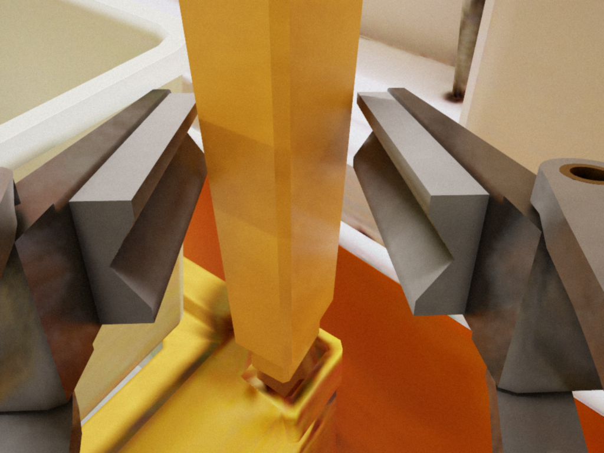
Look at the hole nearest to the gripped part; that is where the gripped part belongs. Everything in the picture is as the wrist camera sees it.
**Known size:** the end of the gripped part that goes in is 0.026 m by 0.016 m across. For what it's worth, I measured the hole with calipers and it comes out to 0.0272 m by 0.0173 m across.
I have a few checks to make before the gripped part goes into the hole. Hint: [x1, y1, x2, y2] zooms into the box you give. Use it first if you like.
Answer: [130, 100, 470, 440]
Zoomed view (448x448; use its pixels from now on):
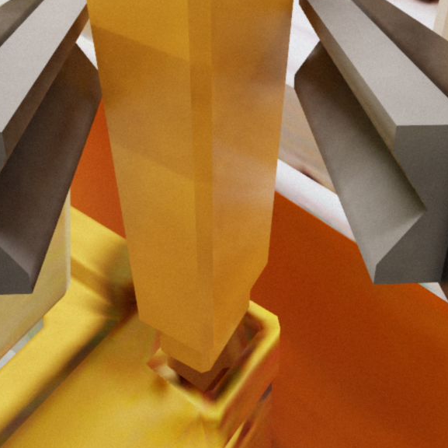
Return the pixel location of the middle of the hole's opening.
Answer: (213, 342)
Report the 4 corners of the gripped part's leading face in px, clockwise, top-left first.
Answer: (205, 279), (252, 302), (206, 375), (156, 348)
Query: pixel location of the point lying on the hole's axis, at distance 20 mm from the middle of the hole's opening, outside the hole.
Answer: (209, 305)
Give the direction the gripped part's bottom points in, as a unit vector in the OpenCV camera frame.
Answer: [-0.01, 0.71, 0.71]
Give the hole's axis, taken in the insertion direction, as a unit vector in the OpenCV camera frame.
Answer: [0.05, 0.71, 0.70]
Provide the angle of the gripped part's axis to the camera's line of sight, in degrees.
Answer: 31°
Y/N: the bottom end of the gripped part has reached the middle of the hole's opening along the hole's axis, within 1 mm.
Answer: No
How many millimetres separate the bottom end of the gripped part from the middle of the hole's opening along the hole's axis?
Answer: 9.8 mm
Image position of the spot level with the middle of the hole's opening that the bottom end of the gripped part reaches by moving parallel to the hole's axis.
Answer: (208, 342)
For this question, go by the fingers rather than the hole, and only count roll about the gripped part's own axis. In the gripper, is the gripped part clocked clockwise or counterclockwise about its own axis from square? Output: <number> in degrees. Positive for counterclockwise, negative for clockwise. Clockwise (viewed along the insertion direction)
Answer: -32
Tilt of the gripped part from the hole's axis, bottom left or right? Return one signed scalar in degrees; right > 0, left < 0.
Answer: -3
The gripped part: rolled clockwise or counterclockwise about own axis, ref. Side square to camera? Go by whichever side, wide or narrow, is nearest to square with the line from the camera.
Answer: Clockwise
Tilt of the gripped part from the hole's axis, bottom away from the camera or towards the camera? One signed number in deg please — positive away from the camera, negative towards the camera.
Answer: 1
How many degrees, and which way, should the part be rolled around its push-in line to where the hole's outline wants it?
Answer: 7° clockwise.
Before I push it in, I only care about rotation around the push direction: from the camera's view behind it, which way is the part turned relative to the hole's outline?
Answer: Counterclockwise
